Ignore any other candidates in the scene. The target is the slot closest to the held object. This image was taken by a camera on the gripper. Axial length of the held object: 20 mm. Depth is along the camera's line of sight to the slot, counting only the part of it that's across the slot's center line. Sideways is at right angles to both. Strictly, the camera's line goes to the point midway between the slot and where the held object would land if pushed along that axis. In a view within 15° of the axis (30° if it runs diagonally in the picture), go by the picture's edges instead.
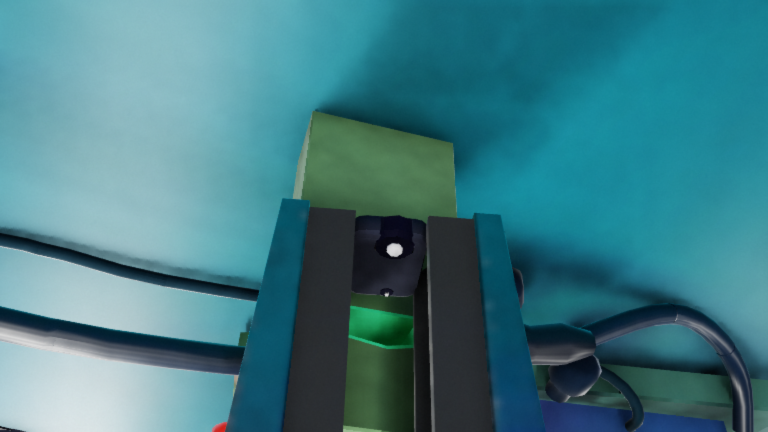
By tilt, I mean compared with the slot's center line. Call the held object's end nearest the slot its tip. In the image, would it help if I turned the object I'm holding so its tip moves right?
No

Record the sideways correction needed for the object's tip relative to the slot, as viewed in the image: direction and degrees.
Left, 10.5°

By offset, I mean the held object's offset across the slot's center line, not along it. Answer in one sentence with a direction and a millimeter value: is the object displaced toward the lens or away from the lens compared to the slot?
It is displaced 4.0 mm away from the lens.

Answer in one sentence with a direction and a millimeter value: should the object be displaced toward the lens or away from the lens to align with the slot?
It should be displaced 4.0 mm toward the lens.

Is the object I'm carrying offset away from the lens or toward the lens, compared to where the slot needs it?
It's offset away from the lens.

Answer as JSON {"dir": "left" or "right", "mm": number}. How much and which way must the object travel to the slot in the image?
{"dir": "right", "mm": 3.8}

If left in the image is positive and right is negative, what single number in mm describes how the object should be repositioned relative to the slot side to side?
-3.8 mm

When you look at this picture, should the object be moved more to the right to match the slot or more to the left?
right
